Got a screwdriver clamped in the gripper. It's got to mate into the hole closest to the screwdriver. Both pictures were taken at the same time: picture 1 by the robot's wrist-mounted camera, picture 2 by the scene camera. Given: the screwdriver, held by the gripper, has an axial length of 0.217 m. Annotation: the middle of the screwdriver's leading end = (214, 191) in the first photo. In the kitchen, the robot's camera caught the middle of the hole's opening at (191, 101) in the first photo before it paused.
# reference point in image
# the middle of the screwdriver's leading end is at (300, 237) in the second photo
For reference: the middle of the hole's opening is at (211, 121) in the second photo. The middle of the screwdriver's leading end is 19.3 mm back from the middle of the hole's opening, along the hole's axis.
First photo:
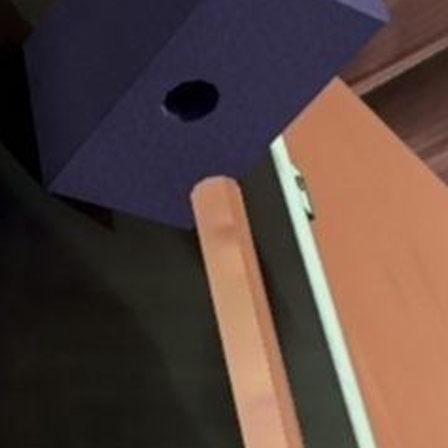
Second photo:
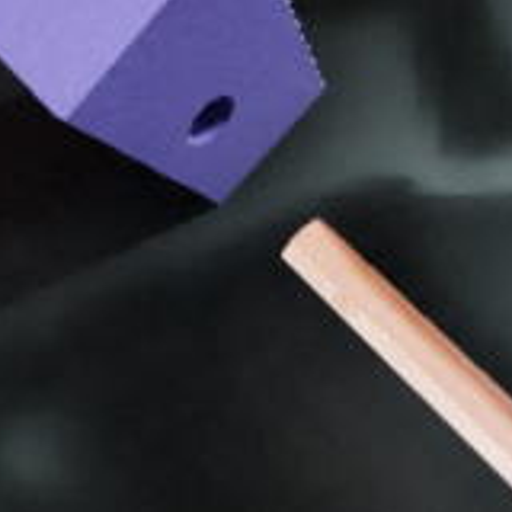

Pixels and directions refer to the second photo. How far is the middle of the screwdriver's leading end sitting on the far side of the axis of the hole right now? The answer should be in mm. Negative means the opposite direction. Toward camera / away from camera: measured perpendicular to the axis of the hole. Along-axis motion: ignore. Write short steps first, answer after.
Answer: The second photo: leading end at (300, 237), hole at (211, 121)
The first photo: leading end at (214, 191), hole at (191, 101)
Let g be the gap along the axis, d the offset away from the second photo's camera, and s the offset downward in the second photo
s ≈ 2.9 mm
In the second photo it looks 16.1 mm out along the axis: 0.9 g + 0.43 d - 0.01 s = 16.1
In the first photo it looks 0.0 mm across the axis (right is positive): -0.72 d - 0.7 s = 0.0
Solving: g = 19.3 mm, d = -2.8 mm
Final answer: -2.8
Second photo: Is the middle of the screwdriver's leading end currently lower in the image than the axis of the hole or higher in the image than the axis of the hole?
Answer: lower
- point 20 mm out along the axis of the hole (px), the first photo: (220, 215)
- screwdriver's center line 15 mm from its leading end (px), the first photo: (240, 288)
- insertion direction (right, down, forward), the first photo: [-0.23, -0.75, 0.62]
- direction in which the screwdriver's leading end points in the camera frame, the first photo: [-0.23, -0.73, 0.64]
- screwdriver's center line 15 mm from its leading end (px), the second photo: (401, 335)
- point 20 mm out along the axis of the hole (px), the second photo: (326, 226)
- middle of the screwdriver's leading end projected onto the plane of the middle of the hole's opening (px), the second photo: (188, 131)
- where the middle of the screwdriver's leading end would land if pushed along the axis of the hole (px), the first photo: (186, 81)
